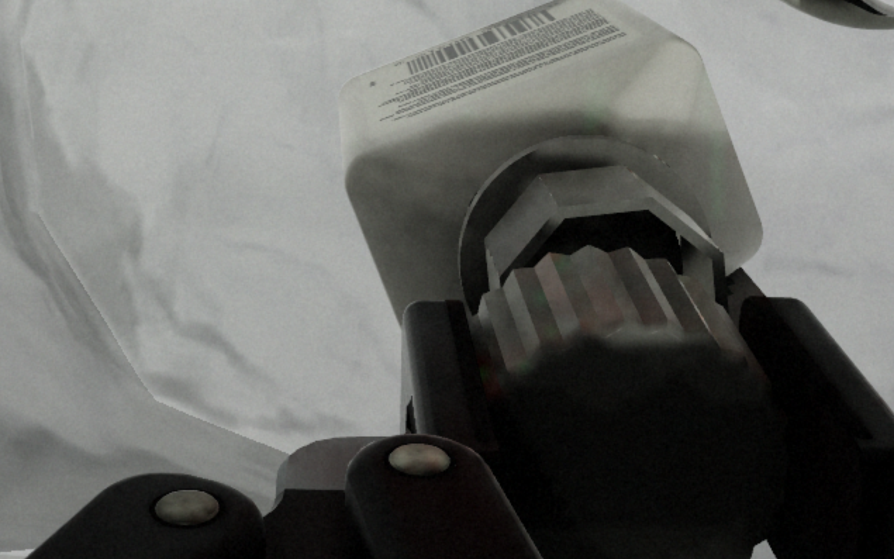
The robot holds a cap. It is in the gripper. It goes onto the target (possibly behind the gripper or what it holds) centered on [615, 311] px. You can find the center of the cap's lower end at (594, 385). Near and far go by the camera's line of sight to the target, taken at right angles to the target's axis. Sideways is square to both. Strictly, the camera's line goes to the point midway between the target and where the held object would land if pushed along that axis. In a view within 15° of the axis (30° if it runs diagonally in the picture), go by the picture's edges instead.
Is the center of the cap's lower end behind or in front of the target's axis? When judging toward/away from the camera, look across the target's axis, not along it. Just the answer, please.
Behind

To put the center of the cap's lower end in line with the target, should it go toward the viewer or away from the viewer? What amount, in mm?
Toward, 3.6 mm

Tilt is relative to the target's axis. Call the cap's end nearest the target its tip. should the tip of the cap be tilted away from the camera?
yes

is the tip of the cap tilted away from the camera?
no

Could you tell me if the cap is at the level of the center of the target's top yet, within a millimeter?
No

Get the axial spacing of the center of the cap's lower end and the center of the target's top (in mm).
7.2 mm

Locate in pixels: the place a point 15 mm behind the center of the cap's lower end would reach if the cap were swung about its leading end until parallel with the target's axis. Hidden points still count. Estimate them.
(621, 441)

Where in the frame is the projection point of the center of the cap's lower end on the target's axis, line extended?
(628, 332)

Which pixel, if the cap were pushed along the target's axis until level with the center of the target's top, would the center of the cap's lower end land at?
(582, 361)
